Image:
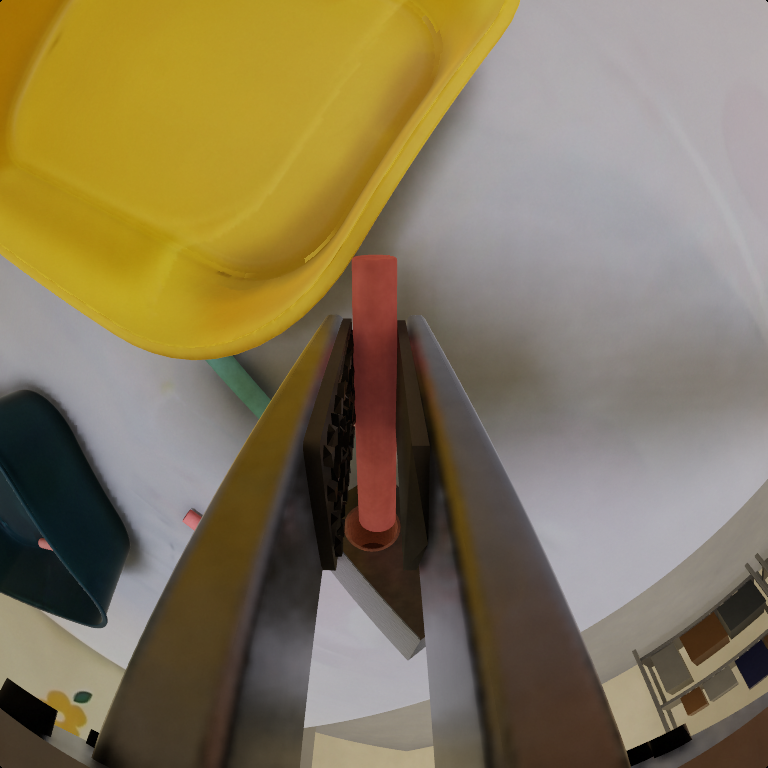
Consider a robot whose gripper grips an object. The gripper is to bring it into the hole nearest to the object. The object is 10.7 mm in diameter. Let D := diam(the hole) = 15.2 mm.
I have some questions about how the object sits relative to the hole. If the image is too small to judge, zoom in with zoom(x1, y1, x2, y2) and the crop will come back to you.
zoom(270, 410, 460, 600)
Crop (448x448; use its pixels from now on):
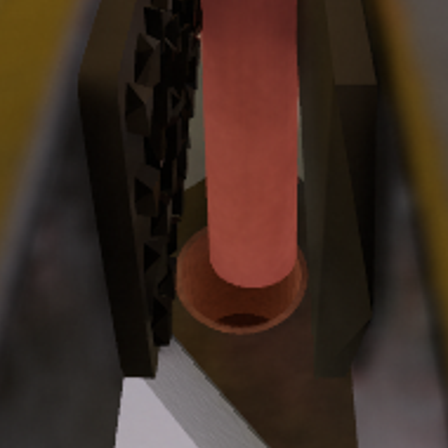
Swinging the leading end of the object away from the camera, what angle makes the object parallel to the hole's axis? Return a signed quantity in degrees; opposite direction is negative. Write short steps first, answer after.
If it were straight, the object would be seen about 29° from end-on
It's seen about 43° from end-on
Its rear end leans 43 - 29 = 14° farther from the camera, so its leading end points closer to the camera
Final answer: 14
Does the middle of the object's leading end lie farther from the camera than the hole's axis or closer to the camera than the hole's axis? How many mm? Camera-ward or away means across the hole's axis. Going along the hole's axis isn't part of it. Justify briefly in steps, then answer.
Leading end at [253, 257], hole at [240, 273]
Gap along the axis ≈ 2.9 mm
Pushed straight in, it lands at [253, 268]
Its miss has a component of 5.2 px farther from the camera
Scale that way ≈ 6.8 px/mm
Offset = 5.2 / 6.8 = 0.8 mm
Final answer: 0.8 mm farther
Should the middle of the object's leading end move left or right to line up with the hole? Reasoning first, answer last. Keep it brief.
Leading end at [253, 257], hole at [240, 273]
Gap along the axis ≈ 2.9 mm
Pushed straight in, it lands at [253, 268]
Its miss has a component of 12.2 px right
Scale that way ≈ 7.87 px/mm
Offset = 12.2 / 7.87 = 1.6 mm
Final answer: left
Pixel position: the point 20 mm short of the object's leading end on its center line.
[251, 135]
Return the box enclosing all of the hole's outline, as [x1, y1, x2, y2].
[180, 223, 301, 327]
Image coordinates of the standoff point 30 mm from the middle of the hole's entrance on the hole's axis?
[237, 135]
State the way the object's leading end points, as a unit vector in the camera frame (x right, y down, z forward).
[0.00, 0.90, 0.44]
